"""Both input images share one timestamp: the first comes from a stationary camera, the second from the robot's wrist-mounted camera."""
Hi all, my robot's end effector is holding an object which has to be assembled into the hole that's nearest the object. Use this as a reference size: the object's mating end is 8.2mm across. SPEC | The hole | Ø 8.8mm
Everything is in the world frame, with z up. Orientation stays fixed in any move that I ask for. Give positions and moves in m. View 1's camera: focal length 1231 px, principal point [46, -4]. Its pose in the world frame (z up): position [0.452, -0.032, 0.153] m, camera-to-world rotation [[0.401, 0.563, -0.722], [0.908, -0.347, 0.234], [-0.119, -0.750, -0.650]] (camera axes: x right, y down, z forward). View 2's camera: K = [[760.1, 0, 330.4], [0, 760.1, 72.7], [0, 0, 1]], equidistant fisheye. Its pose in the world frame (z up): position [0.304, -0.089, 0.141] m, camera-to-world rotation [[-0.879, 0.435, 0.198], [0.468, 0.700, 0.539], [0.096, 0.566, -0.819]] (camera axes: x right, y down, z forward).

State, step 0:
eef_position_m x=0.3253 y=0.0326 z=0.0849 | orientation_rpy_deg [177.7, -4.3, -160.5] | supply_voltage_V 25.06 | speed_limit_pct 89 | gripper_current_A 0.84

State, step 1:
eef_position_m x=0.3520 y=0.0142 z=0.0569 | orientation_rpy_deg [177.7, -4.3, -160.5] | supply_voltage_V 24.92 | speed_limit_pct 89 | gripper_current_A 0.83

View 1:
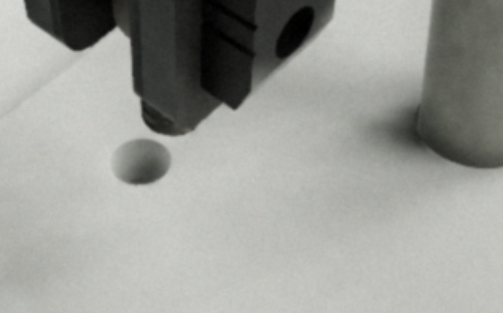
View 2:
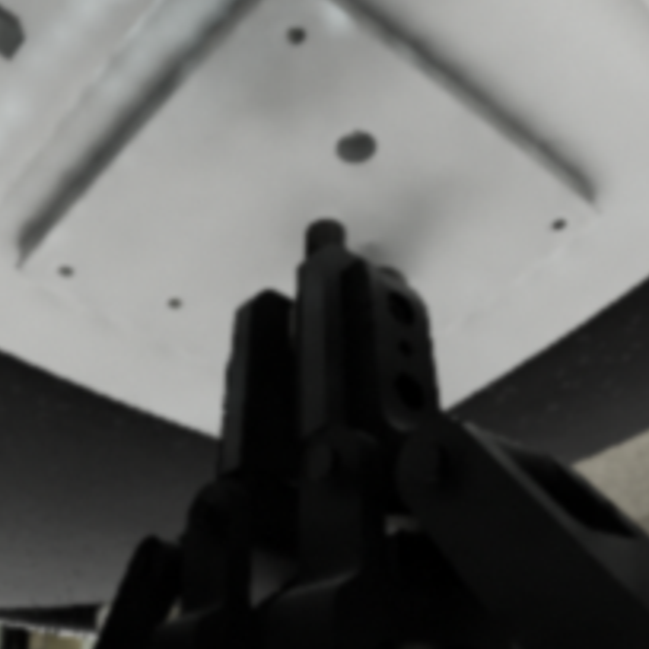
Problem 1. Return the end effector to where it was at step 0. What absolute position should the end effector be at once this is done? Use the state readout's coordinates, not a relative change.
x=0.3253 y=0.0326 z=0.0849
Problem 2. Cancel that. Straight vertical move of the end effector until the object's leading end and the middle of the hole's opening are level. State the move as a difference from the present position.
x=0.0000 y=0.0000 z=-0.0190
